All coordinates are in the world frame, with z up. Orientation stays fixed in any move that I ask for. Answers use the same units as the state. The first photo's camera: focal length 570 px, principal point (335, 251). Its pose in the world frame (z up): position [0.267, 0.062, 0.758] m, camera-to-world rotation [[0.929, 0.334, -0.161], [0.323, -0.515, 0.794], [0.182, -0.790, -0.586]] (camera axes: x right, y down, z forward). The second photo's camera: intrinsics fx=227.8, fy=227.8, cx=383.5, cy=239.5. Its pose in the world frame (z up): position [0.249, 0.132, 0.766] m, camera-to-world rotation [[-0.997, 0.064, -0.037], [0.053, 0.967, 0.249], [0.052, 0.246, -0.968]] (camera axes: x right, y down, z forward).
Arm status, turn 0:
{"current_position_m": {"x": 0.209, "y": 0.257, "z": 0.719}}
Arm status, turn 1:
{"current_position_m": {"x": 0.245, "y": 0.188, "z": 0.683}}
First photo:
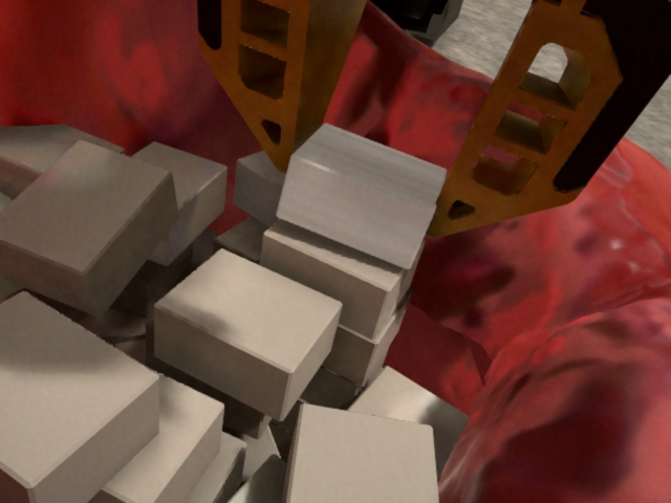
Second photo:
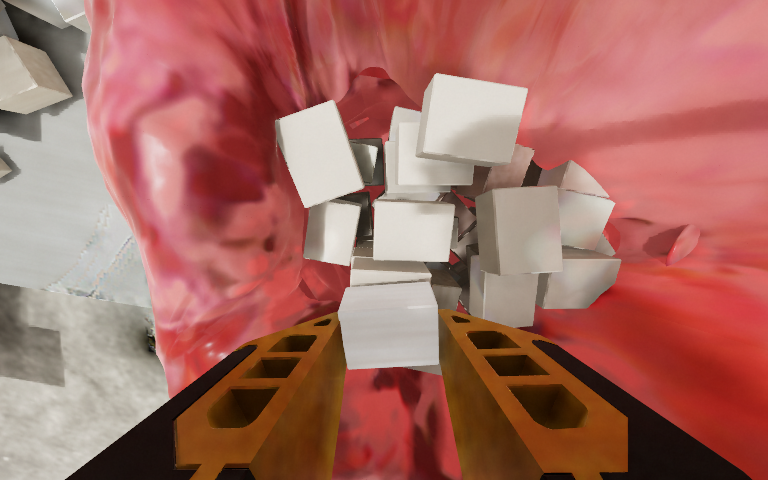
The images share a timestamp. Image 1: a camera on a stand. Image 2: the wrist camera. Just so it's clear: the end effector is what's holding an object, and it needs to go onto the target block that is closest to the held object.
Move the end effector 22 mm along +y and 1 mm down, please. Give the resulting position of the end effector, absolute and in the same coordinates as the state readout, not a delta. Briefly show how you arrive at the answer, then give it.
Now at {"x": 0.245, "y": 0.188, "z": 0.683}
Move by {"x": 0.000, "y": 0.022, "z": -0.001}
x: 0.245 + 0.000 = 0.245
y: 0.188 + 0.022 = 0.210
z: 0.683 - 0.001 = 0.682
Answer: {"x": 0.245, "y": 0.210, "z": 0.682}

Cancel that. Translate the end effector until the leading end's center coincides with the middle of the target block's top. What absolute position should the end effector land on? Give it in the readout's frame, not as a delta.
{"x": 0.245, "y": 0.184, "z": 0.681}

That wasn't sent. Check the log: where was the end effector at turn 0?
{"x": 0.209, "y": 0.257, "z": 0.719}
